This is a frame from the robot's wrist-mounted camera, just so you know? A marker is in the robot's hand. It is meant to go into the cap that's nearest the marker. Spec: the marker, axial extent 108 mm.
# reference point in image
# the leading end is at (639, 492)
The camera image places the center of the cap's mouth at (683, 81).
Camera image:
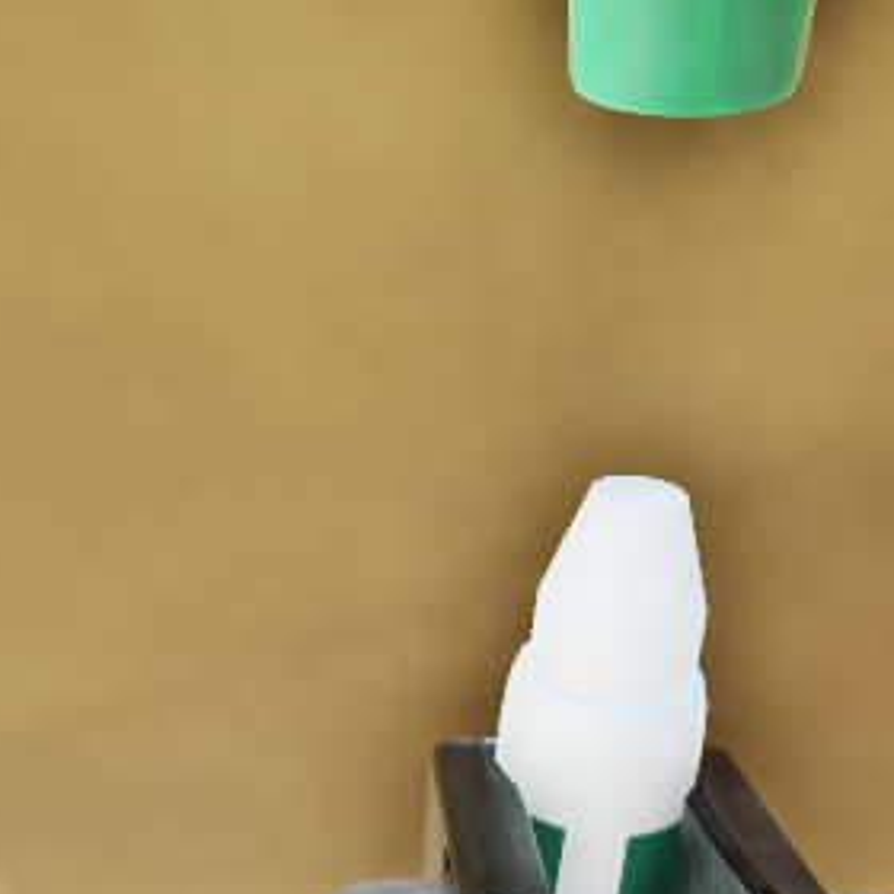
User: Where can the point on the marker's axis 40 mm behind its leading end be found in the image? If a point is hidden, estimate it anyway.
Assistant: (573, 889)
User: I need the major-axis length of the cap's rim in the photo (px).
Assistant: 207 px
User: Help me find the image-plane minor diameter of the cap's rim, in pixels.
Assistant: 61 px
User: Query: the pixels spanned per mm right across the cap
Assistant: 14.1
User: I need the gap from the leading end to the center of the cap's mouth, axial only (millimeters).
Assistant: 34 mm
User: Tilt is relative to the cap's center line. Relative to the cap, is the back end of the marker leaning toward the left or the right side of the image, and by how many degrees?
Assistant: Toward the left side, 4 degrees
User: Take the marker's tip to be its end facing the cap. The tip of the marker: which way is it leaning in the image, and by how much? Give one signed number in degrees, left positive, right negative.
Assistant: -4°
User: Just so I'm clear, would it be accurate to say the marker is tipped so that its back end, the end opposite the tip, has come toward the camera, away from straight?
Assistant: Yes
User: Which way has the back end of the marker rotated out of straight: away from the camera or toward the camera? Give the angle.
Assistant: Toward the camera, 9°
